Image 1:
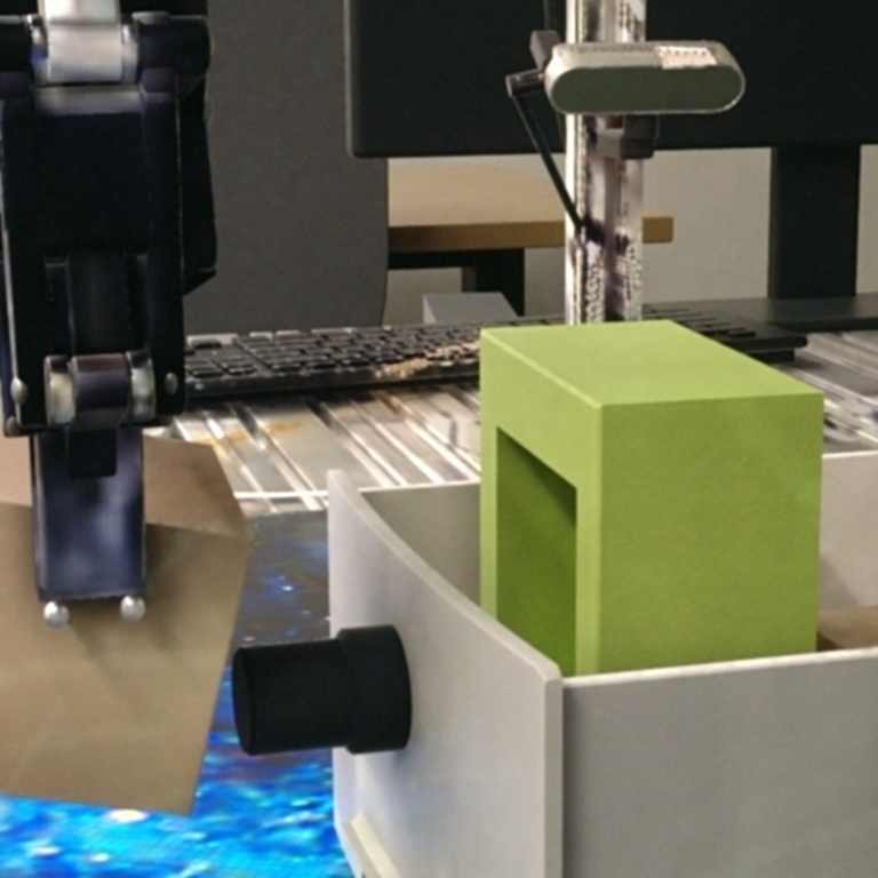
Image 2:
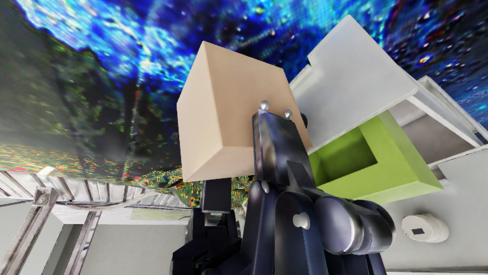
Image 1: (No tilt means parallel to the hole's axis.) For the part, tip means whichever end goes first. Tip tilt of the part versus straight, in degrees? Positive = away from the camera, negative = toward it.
+5°
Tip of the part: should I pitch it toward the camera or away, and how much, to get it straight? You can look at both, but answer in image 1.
Toward, 5°
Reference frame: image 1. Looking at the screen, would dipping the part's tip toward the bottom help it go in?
No
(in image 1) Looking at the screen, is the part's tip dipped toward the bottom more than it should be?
Yes
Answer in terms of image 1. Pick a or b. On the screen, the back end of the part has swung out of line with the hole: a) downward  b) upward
b
